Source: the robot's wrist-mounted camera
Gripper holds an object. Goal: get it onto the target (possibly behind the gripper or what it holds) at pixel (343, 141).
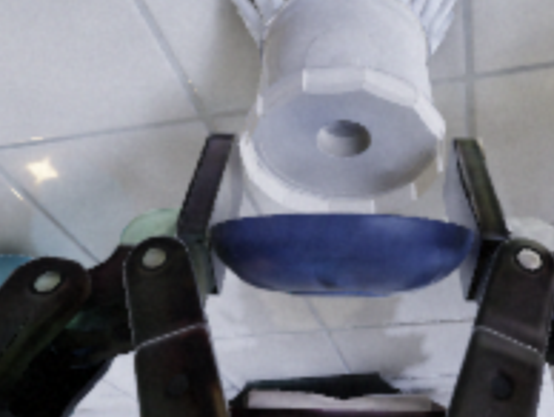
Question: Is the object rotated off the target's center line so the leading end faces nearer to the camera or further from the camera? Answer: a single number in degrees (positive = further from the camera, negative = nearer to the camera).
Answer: -26

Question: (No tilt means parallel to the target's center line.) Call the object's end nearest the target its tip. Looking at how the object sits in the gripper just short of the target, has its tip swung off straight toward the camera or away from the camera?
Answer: Its tip has swung 26° toward the camera.
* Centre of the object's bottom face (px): x=341, y=231
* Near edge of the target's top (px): x=345, y=63
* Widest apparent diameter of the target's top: 197 px
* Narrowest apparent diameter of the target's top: 134 px
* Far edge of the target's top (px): x=342, y=200
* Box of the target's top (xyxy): [244, 64, 440, 199]
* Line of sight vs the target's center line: 47°
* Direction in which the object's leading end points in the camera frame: [0.01, -0.97, 0.26]
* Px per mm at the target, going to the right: 3.8
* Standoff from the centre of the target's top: 2.8 cm
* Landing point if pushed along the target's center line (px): x=342, y=142
